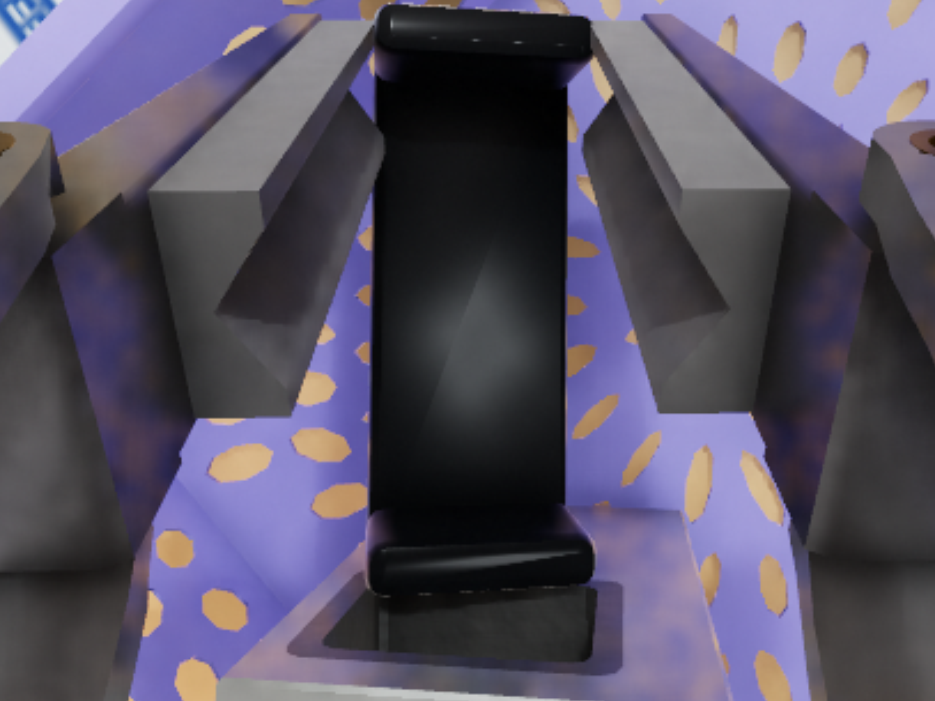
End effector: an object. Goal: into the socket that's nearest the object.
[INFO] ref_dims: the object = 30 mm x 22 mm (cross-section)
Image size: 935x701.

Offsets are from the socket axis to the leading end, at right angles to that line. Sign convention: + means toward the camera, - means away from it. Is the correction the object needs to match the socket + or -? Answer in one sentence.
The correction is +.

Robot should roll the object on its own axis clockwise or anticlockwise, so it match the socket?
clockwise

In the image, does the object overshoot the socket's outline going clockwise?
No.

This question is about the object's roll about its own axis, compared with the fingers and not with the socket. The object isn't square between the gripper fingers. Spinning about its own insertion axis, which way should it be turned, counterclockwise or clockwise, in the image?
clockwise

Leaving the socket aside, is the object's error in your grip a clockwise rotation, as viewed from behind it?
No

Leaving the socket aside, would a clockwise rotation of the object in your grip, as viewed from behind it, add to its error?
No

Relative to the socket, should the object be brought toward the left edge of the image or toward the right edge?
It should be brought toward the left edge.

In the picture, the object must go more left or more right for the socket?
More left

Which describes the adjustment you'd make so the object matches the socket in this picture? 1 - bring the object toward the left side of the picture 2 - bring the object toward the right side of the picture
1
